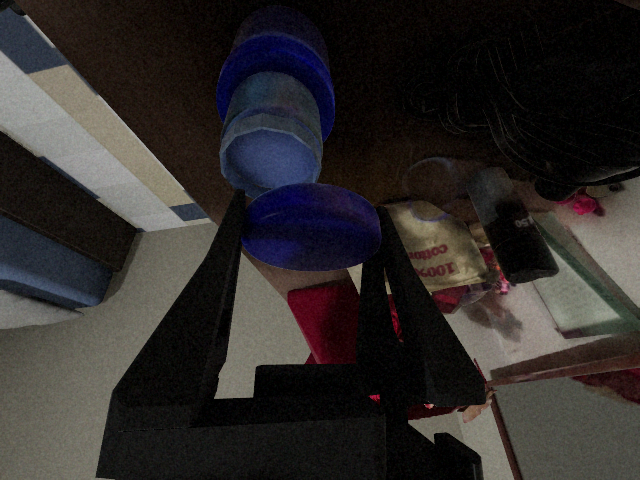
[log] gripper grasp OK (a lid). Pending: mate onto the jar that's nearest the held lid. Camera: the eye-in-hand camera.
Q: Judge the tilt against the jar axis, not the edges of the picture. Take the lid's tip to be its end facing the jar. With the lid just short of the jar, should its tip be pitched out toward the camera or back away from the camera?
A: Back away from the camera
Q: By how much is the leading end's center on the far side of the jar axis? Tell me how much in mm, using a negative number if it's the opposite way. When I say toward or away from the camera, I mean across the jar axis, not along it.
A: -7
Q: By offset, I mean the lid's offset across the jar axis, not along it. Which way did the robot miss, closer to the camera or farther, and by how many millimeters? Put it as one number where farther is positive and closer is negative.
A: -7 mm
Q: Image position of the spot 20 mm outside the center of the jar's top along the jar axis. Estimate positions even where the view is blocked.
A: [269, 199]
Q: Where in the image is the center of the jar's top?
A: [271, 171]
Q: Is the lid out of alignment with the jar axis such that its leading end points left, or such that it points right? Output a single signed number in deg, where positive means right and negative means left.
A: 1
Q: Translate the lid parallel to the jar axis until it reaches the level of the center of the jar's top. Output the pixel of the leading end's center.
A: [309, 163]
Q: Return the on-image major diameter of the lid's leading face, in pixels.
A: 131 px
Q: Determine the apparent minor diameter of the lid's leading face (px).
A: 70 px
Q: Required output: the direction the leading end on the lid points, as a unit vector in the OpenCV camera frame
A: [-0.02, -0.88, 0.47]
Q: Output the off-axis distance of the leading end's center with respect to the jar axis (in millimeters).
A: 21 mm
